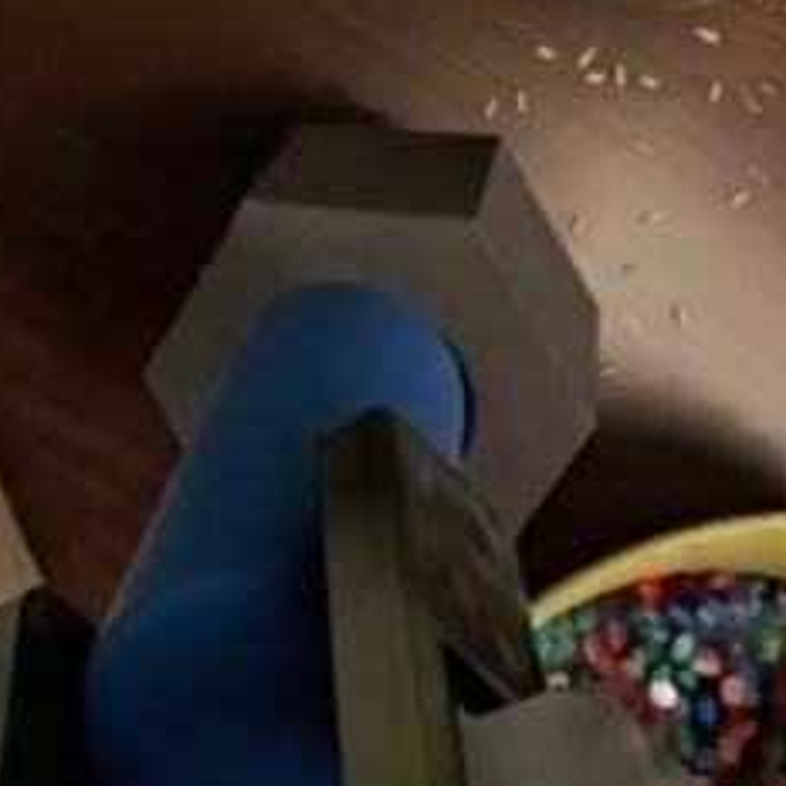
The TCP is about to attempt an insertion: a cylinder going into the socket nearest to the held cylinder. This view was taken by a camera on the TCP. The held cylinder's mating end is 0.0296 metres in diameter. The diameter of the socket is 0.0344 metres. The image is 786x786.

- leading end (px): (343,391)
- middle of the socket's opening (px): (357,401)
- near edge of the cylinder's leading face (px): (385,288)
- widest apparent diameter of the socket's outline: 238 px
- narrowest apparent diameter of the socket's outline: 207 px
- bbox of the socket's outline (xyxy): [245, 290, 474, 509]
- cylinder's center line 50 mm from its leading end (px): (268,666)
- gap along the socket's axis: 30 mm
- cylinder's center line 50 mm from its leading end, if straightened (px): (233,654)
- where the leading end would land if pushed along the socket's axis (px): (384,295)

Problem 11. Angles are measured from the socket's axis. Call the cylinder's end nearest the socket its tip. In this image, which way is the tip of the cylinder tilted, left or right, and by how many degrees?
Left, 4 degrees

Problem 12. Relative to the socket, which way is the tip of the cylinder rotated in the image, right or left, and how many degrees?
Left, 4 degrees

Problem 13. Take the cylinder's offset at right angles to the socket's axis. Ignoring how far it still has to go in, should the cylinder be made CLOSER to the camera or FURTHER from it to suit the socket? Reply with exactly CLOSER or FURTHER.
FURTHER

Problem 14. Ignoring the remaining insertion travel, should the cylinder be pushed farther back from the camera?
Yes.
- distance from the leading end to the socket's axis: 17 mm
